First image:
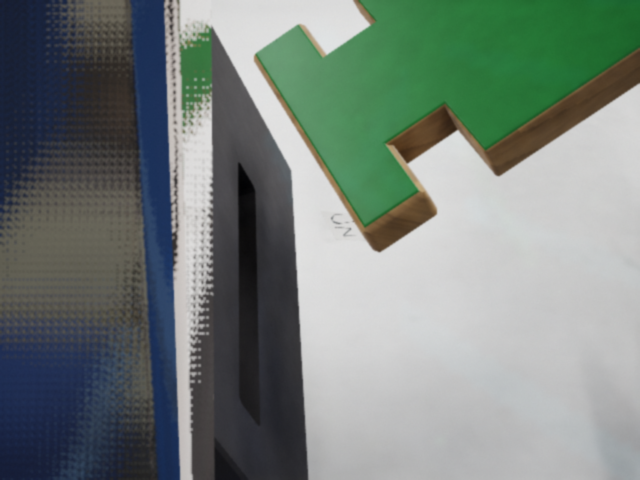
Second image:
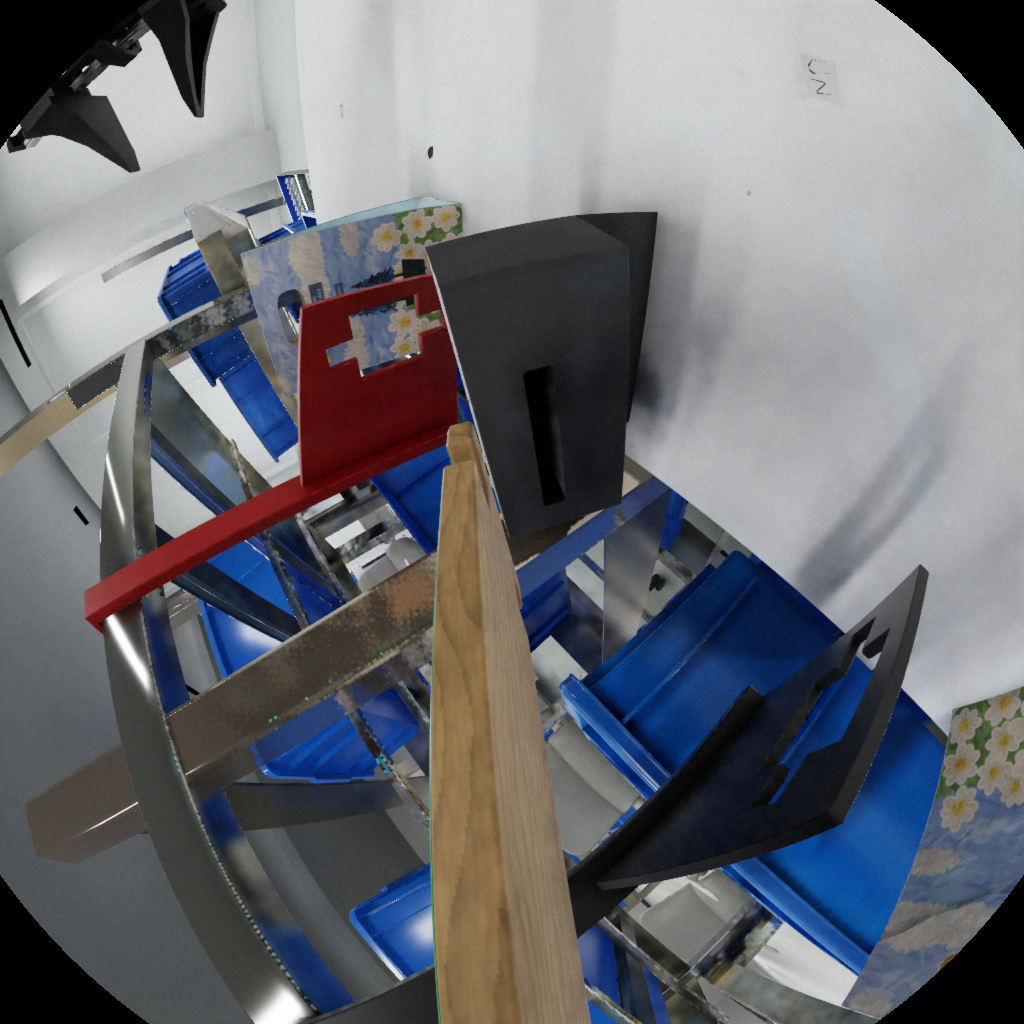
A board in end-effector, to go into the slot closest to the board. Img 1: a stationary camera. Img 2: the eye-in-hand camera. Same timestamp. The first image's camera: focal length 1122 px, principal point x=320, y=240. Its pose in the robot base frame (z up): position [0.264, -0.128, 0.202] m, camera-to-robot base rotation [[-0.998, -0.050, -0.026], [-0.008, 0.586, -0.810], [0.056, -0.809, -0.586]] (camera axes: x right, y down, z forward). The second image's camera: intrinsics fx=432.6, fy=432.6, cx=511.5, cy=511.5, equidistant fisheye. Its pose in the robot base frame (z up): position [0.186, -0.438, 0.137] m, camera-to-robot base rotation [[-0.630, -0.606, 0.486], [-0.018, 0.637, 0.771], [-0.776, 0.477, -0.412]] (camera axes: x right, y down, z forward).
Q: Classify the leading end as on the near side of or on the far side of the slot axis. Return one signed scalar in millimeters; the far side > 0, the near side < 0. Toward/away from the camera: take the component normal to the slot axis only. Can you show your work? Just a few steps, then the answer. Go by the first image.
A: The first image: leading end at x=307, y=146, slot at x=248, y=282
The second image: leading end at x=487, y=515, slot at x=548, y=446
Let g be the gap along the axis, d the offset away from the first image's camera, and s the offset downward in the first image
s ≈ -24.0 mm
In the first image it looks 19.5 mm out along the axis: 0.96 g + 0.29 d + 0.01 s = 19.5
In the second image it looks -28.3 mm across the axis (right is positive): 0.82 d + 0.57 s = -28.3
Solving: g = 25.9 mm, d = -17.8 mm
So: -17.8

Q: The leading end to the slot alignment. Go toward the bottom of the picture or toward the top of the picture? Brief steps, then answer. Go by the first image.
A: Leading end at x=307, y=146, slot at x=248, y=282
Gap along the axis ≈ 26.1 mm
Pushed straight in, it lands at x=191, y=184
Its miss has a component of 110.6 px toward the top of the picture
Scale that way ≈ 4.62 px/mm
Offset = 110.6 / 4.62 = 23.9 mm
So: down

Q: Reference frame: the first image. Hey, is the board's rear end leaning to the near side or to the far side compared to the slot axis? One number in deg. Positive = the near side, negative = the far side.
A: -9

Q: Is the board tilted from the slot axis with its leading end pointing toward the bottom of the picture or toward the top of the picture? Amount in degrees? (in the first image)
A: down, 16°
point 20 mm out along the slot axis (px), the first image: x=331, y=257
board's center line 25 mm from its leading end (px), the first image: x=409, y=76
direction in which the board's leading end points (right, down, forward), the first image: [-0.83, 0.55, 0.06]
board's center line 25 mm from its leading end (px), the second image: x=491, y=563
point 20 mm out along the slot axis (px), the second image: x=565, y=482
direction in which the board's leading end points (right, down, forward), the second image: [-0.10, -0.56, 0.82]
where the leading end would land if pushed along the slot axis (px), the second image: x=472, y=462

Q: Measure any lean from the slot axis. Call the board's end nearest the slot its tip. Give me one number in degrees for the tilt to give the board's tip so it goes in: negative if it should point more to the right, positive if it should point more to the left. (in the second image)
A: +4°

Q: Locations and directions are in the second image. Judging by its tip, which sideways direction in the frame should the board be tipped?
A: Left
